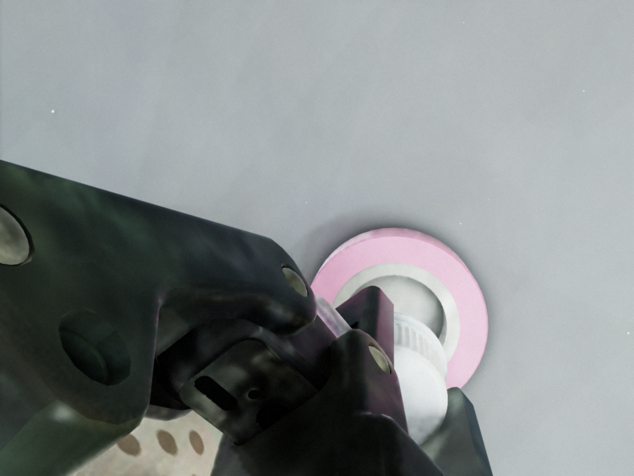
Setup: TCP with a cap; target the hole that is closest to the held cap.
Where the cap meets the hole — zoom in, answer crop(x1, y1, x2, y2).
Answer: crop(220, 216, 480, 476)
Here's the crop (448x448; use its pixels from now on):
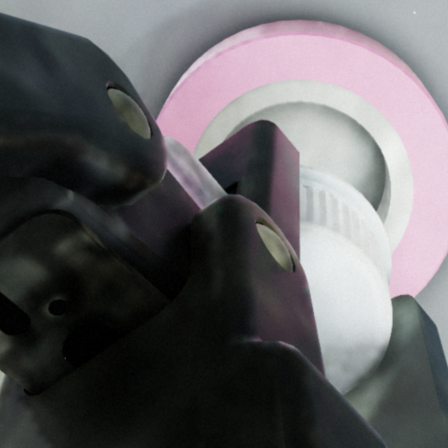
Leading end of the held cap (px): (285, 258)
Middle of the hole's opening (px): (299, 190)
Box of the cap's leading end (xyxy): [183, 162, 390, 350]
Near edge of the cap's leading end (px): (283, 161)
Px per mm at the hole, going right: 6.2
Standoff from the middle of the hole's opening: 32.4 mm
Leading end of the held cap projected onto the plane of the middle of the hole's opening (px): (286, 190)
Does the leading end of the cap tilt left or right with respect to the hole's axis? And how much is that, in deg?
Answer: 1° right
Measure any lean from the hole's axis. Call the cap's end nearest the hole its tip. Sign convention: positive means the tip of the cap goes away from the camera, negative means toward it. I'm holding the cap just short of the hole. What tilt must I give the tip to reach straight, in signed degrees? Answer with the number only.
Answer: 7
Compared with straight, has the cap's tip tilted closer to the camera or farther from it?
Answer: Closer to the camera.
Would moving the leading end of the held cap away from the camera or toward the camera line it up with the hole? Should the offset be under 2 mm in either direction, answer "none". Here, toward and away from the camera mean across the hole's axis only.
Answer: none
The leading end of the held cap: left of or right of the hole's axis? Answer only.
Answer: Left
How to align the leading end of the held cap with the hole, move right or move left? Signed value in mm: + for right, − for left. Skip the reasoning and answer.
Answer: +2.2
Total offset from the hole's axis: 2.2 mm
